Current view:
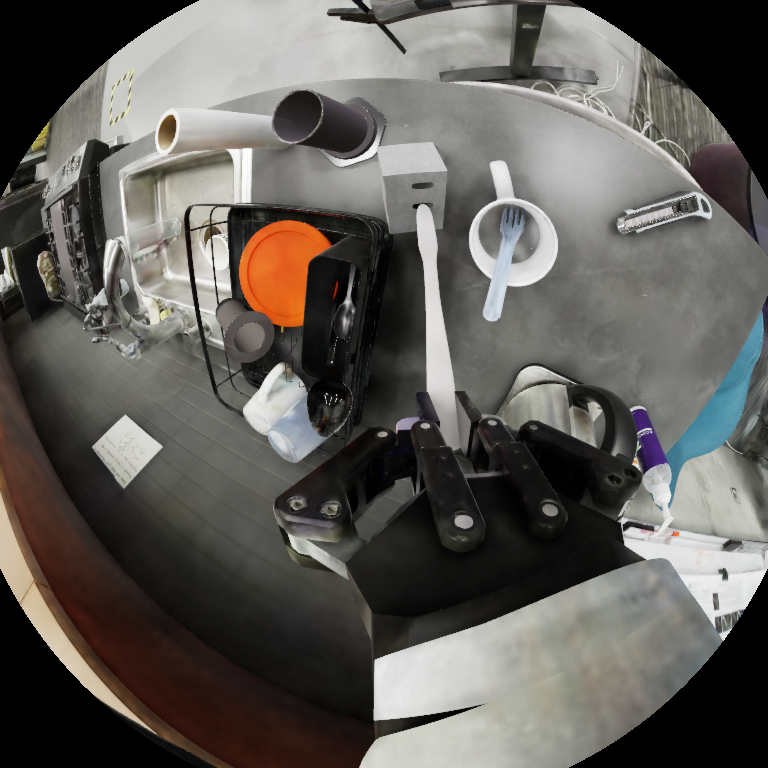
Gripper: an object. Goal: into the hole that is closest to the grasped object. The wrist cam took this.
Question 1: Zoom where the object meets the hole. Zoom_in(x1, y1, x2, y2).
zoom_in(370, 160, 470, 260)
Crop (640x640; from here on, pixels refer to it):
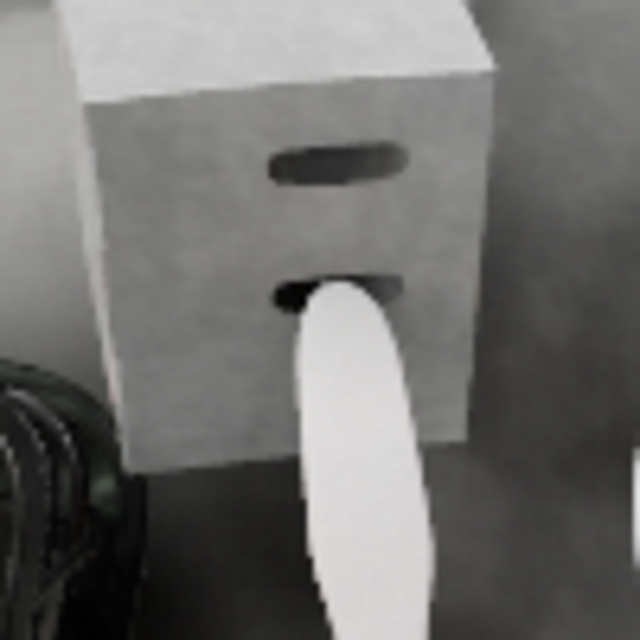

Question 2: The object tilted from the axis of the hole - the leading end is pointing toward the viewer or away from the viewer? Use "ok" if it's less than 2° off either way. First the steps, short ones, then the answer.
Leading end at [338, 285]
50 mm back along its center line: [366, 488]
If it were straight, that would be at [410, 519]
The difference has a component of 36.9 px toward the viewer
At about 5.19 px/mm, that's 36.9 / 5.19 = 7.1 mm
Its tail end leans asin(7.1 / 50) = 8° that way, so its leading end points away from the viewer
So: Away

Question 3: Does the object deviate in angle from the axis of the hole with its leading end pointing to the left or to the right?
Right
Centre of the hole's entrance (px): [337, 294]
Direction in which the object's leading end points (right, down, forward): [0.02, -0.92, 0.39]
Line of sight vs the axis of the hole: 40°
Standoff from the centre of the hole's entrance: 2.7 mm
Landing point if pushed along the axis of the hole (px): [335, 275]
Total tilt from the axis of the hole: 10°
